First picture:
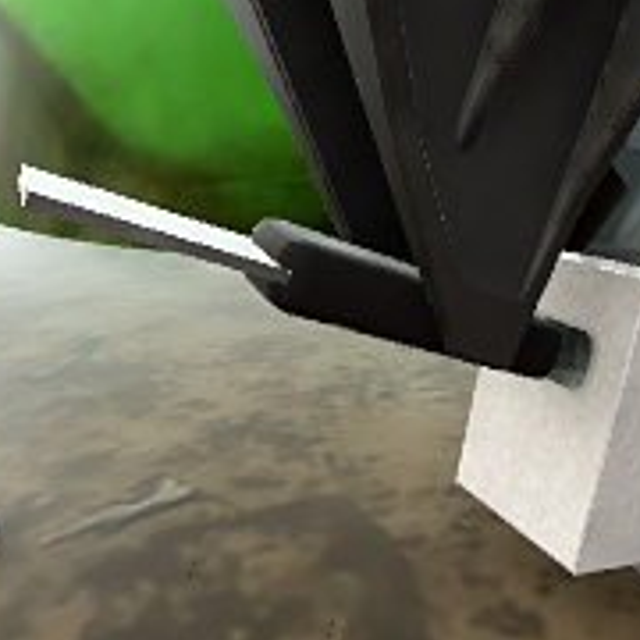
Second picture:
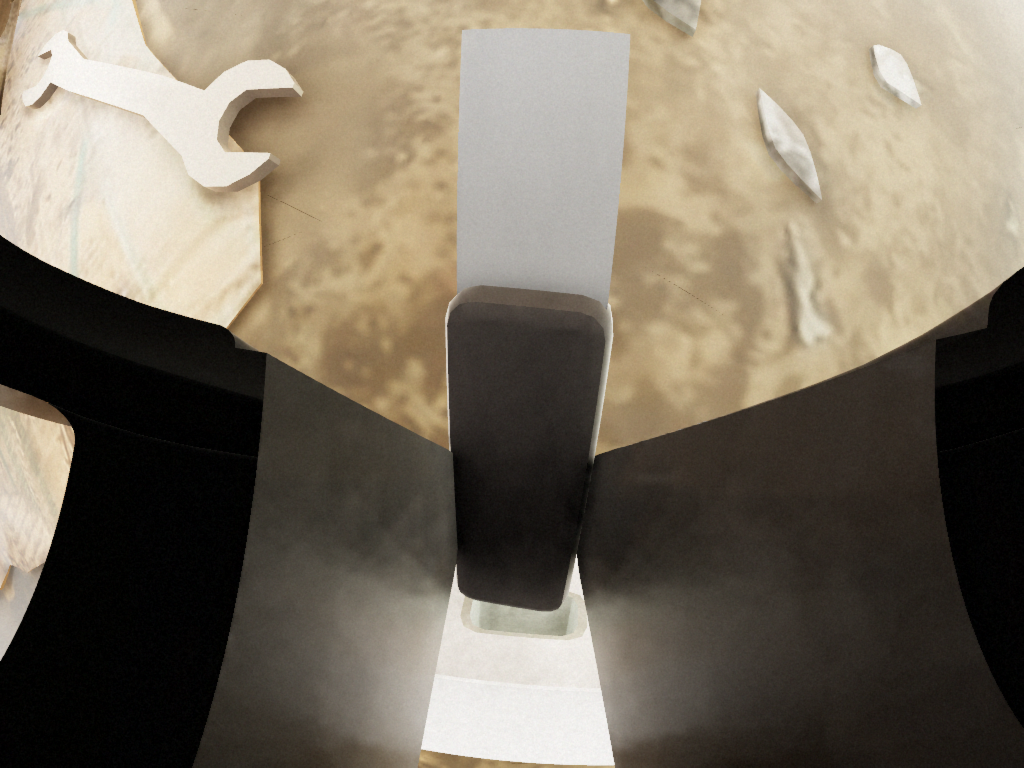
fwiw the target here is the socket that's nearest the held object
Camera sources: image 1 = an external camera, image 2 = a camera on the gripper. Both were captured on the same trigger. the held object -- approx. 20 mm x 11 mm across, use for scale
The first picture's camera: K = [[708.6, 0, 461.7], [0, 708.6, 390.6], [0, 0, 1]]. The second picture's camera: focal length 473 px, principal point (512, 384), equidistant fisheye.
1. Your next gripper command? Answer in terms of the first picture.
Swing the held object's tail end 10° down in the image and 2° away from the camera, pivoting on its leading end. Twist it 5° counterclockwise, as seen from its tail end. Move the held object 1.3 mm down in the image and 2.9 mm away from the camera. Then guide it straight in.
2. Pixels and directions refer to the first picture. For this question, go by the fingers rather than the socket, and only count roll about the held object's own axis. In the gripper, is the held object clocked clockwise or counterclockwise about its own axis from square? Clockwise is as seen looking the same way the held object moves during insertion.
clockwise
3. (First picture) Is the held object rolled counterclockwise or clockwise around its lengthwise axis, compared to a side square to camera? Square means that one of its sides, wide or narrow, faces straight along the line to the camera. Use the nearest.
clockwise
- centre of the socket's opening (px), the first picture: (554, 350)
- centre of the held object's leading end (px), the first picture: (535, 342)
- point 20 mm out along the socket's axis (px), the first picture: (473, 345)
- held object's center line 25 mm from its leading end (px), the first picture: (431, 310)
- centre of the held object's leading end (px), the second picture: (513, 589)
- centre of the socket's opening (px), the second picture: (524, 611)
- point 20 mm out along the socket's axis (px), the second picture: (532, 532)
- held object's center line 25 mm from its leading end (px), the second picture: (519, 489)
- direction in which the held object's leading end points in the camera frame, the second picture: [-0.04, 0.88, 0.47]
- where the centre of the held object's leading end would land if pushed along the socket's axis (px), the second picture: (510, 616)
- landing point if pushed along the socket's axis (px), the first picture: (564, 345)
